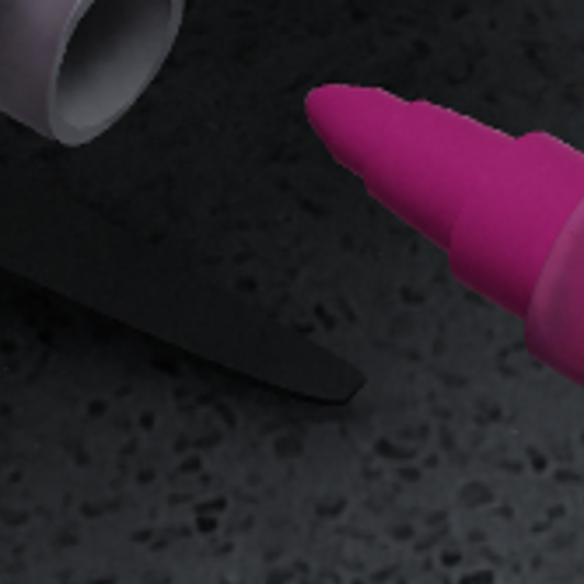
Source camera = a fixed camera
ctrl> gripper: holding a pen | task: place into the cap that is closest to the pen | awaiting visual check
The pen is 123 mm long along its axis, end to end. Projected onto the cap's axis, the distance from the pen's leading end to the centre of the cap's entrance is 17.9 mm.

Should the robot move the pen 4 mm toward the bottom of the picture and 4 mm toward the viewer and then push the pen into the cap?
Not yet. That move goes the wrong way. Shift the pen 4 mm toward the bottom of the picture and 4 mm away from the viewer. Then slide it straight in.
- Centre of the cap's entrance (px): [114, 48]
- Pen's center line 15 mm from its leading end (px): [478, 194]
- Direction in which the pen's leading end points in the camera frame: [-0.70, -0.52, 0.50]
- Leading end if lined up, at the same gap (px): [305, 156]
